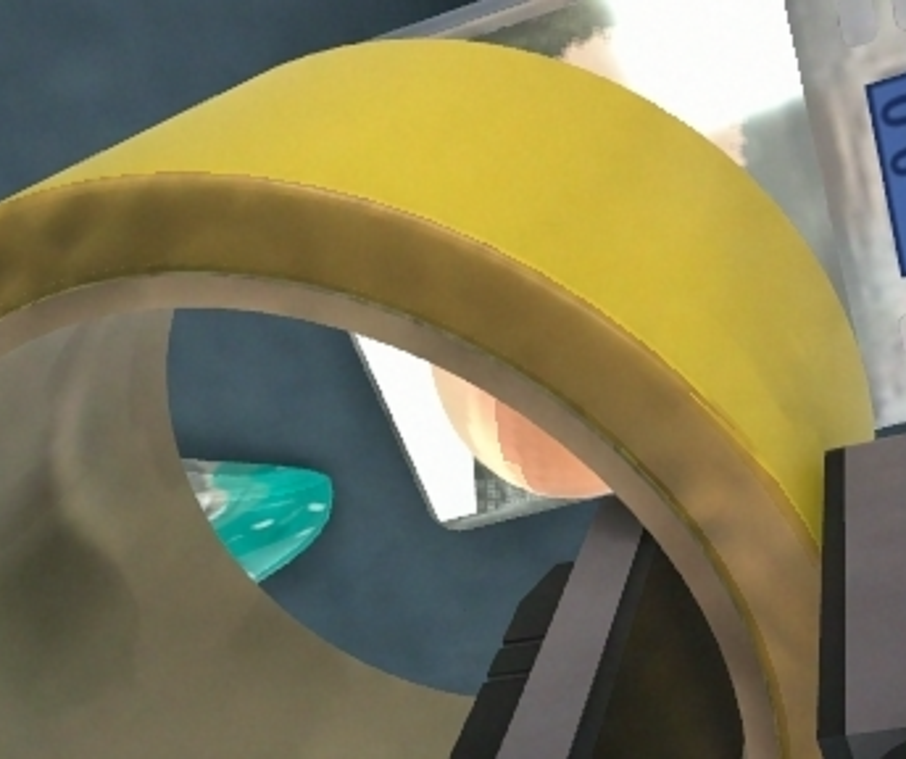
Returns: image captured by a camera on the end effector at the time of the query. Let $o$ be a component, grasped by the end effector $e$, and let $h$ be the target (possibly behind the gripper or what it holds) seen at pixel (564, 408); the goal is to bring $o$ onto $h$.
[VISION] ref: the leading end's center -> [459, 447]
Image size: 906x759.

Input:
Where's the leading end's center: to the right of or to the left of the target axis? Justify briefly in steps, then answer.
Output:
Leading end at [459, 447], target at [564, 408]
Gap along the axis ≈ 34.4 mm
Pushed straight on, it lands at [487, 319]
Its miss has a component of 89.0 px left
Scale that way ≈ 6.48 px/mm
Offset = 89.0 / 6.48 = 13.7 mm
Answer: left

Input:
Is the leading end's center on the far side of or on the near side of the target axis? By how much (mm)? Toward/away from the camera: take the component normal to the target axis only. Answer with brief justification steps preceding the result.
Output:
Leading end at [459, 447], target at [564, 408]
Gap along the axis ≈ 34.4 mm
Pushed straight on, it lands at [487, 319]
Its miss has a component of 76.2 px to the near side
Scale that way ≈ 5.58 px/mm
Offset = 76.2 / 5.58 = 13.7 mm
Answer: near side, 13.7 mm

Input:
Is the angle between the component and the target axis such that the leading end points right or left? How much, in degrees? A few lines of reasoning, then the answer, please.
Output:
Leading end at [459, 447]
50 mm back along its center line: [300, 711]
If it were straight, that would be at [393, 752]
The difference has a component of 97.9 px left
At about 10.96 px/mm, that's 97.9 / 10.96 = 8.9 mm
Its rear end leans asin(8.9 / 50) = 10° that way, so its leading end points right
Answer: right, 10°

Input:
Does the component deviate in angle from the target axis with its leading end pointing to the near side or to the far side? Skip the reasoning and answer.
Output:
far side

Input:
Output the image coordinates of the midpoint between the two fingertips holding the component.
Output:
[784, 606]

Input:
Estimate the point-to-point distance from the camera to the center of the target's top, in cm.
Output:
19.1 cm

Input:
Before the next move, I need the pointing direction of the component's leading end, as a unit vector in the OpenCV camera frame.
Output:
[0.23, -0.43, 0.87]

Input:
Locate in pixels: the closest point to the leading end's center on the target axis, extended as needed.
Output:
[552, 546]
